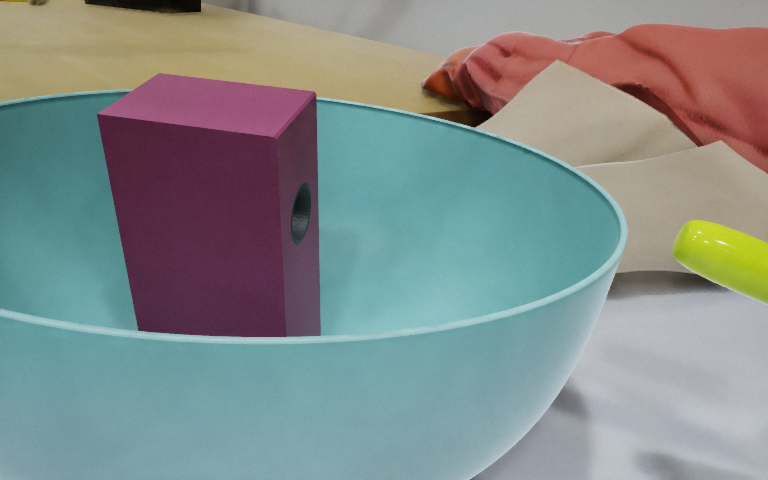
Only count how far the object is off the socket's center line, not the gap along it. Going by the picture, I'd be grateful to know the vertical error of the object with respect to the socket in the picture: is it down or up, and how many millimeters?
Up, 7.0 mm
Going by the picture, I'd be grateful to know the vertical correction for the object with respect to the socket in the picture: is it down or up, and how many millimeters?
Down, 7.0 mm
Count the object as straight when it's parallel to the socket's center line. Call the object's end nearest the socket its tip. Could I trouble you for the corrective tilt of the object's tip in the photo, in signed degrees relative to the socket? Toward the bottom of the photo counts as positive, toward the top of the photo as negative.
+15°
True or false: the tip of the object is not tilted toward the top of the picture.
False
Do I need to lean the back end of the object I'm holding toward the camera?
Yes.
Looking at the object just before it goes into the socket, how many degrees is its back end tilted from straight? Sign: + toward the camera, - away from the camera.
-2°
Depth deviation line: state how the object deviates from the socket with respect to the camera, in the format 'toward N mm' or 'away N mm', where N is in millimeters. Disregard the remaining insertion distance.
toward 6.7 mm
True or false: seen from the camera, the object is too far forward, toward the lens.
True
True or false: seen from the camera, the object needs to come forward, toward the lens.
False
